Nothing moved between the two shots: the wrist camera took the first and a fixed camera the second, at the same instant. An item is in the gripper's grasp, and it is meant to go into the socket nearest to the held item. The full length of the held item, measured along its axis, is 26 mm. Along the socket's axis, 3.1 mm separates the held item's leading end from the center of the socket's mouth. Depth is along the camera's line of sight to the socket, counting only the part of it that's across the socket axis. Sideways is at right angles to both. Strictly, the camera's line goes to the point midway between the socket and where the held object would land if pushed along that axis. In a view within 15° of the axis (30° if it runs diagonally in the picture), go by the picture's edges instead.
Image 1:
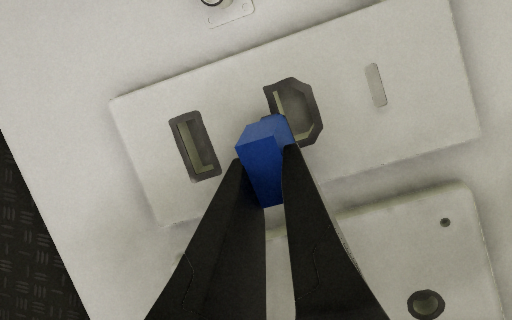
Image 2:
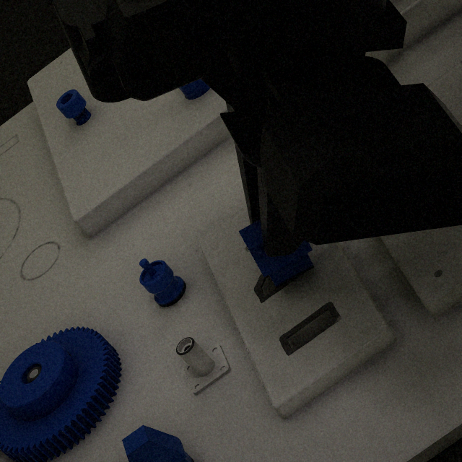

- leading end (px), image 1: [281, 136]
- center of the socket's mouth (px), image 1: [295, 113]
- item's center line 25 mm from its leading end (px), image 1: [268, 171]
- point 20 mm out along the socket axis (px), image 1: [290, 125]
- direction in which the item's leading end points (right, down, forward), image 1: [0.19, -0.45, 0.87]
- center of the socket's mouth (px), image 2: [280, 275]
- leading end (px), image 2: [291, 271]
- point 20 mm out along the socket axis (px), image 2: [253, 243]
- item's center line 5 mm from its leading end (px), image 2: [287, 263]
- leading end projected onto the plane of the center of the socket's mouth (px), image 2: [295, 276]
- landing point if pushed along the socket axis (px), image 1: [282, 134]

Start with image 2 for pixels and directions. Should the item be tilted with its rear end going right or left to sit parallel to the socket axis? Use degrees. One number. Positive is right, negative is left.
-9

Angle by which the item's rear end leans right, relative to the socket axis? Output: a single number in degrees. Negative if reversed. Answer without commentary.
9

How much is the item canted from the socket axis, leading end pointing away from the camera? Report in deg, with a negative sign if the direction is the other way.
8

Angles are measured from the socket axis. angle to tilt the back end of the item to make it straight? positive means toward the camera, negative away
-8°

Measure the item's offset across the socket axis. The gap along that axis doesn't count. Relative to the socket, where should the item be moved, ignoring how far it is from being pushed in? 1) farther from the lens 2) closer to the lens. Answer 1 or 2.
1
